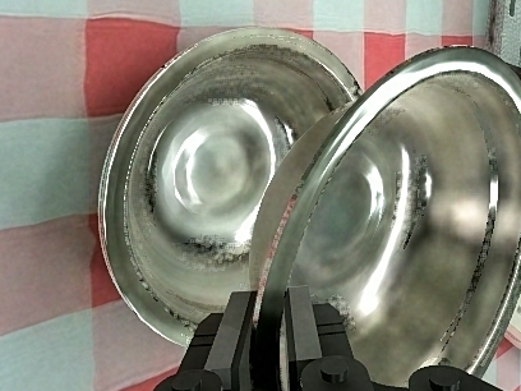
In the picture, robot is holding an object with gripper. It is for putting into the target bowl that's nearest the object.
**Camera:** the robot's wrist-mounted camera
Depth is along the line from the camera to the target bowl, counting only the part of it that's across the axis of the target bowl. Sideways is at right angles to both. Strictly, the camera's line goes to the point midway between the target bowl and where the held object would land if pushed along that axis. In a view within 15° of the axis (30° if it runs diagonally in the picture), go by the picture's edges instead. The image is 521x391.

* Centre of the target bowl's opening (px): (267, 187)
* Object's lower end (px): (339, 215)
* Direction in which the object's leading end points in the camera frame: [-0.66, -0.15, 0.73]
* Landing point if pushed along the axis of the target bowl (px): (278, 194)
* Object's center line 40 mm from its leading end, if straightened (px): (426, 245)

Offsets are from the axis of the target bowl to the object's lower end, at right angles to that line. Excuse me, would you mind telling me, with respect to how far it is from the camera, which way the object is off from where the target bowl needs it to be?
Too far from the camera

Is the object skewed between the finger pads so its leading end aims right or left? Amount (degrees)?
Left, 35.6 degrees

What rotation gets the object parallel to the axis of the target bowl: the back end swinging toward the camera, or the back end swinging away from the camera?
Toward

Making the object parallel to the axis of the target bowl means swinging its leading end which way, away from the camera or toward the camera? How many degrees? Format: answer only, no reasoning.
Away, 4.6 degrees

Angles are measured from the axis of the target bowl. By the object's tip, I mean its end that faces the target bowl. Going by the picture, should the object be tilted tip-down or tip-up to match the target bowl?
tip-down

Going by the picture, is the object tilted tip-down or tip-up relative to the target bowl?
tip-up
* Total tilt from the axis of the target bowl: 7.6 degrees
